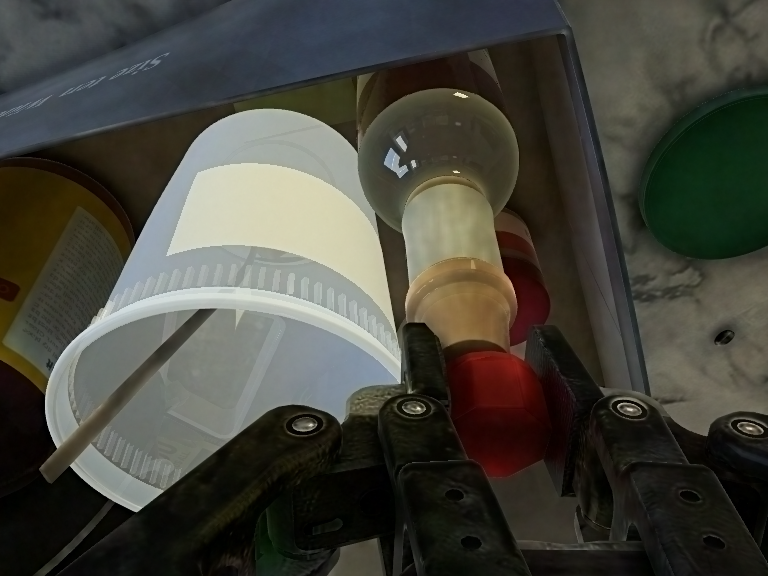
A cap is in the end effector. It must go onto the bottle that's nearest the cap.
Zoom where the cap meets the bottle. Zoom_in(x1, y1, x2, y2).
zoom_in(410, 290, 570, 450)
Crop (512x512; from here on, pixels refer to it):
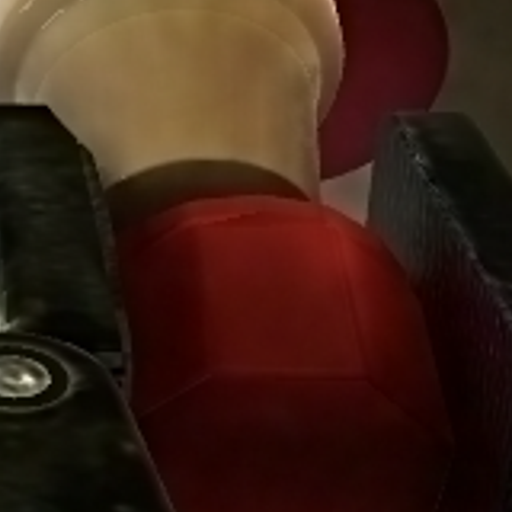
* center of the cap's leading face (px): (235, 316)
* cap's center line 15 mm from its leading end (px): (264, 496)
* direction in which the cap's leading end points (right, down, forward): [-0.02, -0.65, 0.76]
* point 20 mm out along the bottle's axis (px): (232, 490)
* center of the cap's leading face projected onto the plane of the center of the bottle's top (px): (231, 296)
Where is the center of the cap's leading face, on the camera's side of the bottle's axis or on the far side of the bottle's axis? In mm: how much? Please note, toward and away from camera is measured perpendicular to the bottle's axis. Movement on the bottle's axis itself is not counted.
far side, 5 mm
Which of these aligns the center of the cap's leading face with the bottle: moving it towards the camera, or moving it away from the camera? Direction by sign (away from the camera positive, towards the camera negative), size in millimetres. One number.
-5
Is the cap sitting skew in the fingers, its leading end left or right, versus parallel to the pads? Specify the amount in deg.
0 degrees
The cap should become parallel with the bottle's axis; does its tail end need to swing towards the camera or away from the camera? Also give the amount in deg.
towards, 1 degree
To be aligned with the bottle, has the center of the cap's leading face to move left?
yes
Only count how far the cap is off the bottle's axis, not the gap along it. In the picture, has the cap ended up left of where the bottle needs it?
No
